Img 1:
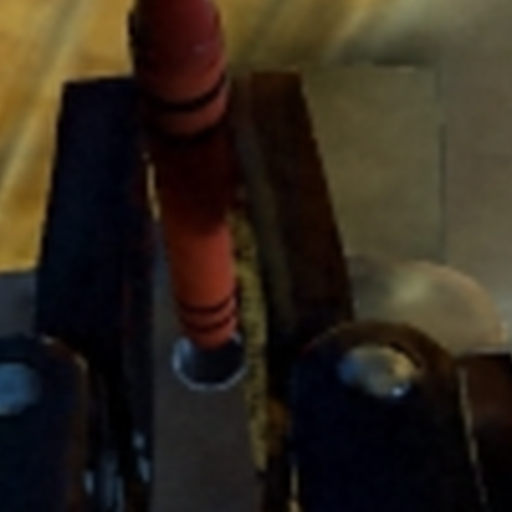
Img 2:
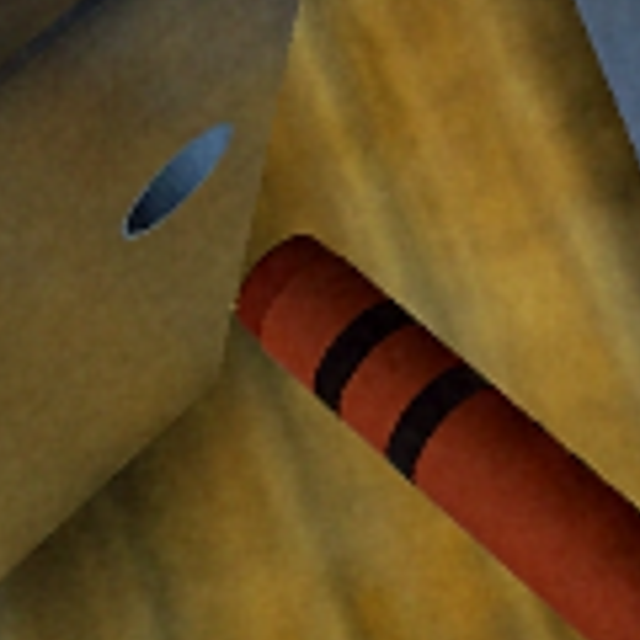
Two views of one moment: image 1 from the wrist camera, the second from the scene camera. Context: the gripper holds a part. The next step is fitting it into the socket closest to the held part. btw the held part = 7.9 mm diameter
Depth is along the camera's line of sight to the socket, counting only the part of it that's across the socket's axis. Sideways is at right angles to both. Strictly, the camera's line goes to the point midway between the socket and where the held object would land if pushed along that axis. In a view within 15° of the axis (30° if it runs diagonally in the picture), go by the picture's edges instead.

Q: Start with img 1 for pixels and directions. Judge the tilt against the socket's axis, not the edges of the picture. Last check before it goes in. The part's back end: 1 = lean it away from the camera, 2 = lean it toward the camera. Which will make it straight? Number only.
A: 1
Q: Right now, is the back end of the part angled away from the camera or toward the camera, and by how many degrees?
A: Toward the camera, 14.7 degrees
